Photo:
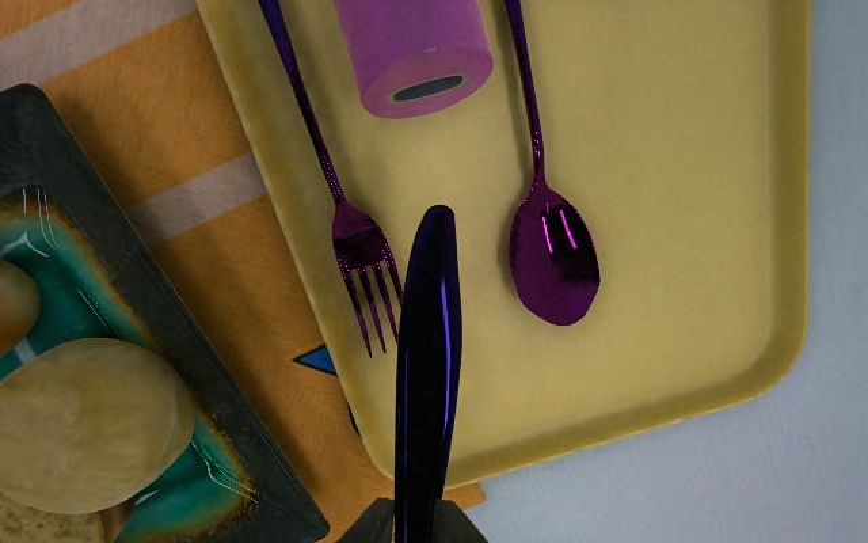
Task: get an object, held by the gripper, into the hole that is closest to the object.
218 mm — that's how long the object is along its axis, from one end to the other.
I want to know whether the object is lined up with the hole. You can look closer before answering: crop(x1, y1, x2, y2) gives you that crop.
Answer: crop(210, 0, 640, 430)
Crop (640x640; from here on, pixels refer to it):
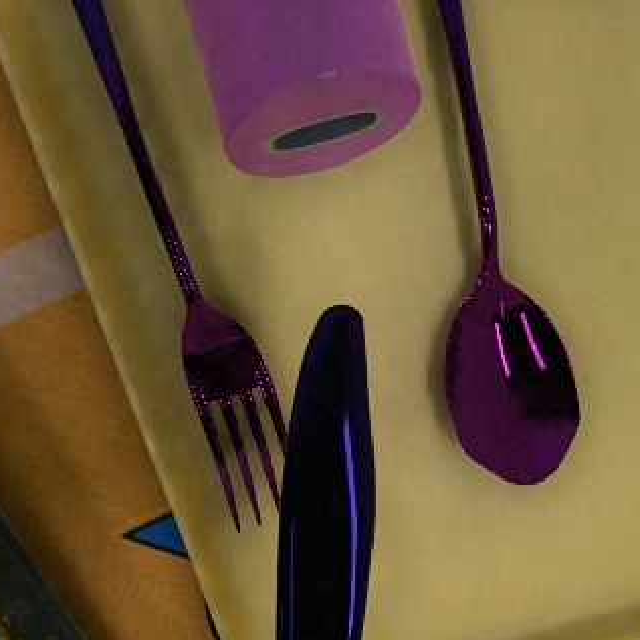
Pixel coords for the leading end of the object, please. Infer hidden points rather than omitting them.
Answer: (343, 304)
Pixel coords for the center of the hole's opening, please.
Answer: (324, 132)
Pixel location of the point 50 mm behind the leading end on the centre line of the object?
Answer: (322, 570)
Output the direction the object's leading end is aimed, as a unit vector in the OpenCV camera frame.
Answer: [0.08, -1.00, -0.06]
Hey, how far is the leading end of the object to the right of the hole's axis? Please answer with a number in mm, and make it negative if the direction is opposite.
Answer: -5
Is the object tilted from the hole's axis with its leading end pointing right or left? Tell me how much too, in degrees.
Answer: right, 20 deg
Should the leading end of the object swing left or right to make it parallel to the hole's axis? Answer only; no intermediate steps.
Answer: left
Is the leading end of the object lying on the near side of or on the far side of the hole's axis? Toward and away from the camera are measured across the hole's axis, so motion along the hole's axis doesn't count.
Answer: near side
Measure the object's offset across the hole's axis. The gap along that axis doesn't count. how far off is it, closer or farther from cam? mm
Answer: closer, 2 mm
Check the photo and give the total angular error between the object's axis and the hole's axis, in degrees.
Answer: 20 deg
